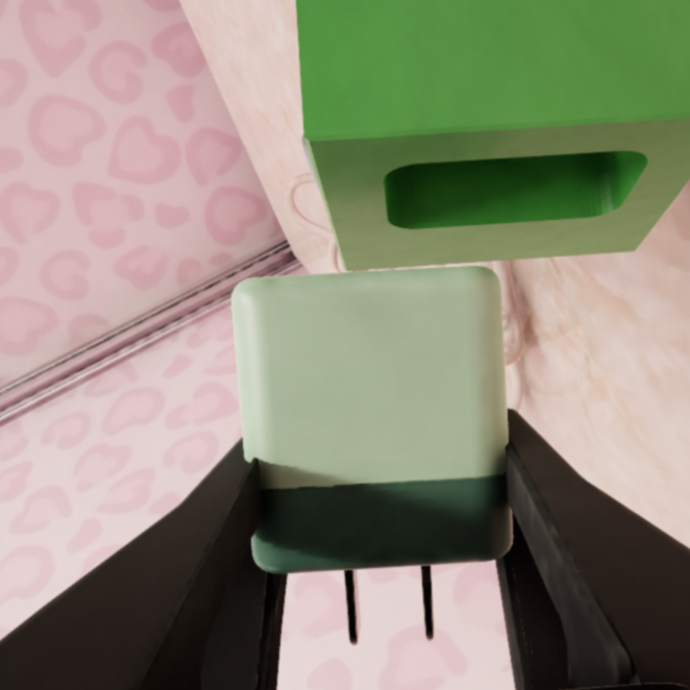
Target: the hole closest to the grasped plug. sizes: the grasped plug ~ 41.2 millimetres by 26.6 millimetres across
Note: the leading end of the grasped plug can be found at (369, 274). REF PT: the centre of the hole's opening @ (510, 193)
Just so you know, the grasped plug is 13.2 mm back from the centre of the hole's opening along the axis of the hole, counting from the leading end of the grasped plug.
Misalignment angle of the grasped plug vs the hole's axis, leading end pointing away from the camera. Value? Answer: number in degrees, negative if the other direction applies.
-15
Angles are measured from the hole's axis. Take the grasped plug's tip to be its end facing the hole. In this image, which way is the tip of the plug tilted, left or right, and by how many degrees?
Right, 2 degrees
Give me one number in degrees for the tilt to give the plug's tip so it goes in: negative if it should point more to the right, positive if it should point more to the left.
+2°
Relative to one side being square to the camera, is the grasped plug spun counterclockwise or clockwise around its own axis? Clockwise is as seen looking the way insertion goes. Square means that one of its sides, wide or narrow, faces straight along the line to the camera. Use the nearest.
counterclockwise
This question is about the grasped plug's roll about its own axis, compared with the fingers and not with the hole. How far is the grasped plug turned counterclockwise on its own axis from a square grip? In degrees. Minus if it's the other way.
2
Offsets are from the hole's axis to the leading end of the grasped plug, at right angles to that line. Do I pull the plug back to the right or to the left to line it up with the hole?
right
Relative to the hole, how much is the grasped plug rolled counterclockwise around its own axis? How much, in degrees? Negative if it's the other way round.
2
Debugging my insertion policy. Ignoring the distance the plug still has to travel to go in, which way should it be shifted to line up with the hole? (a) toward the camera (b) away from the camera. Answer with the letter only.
b
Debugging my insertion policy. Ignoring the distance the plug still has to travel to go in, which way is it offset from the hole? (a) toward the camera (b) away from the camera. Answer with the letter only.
a
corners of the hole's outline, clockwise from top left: (381, 165), (656, 148), (615, 215), (388, 230)
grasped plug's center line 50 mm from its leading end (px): (388, 573)
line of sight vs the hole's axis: 68°
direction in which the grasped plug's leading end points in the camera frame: [-0.05, -0.99, -0.12]
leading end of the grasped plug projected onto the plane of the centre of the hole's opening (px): (364, 196)
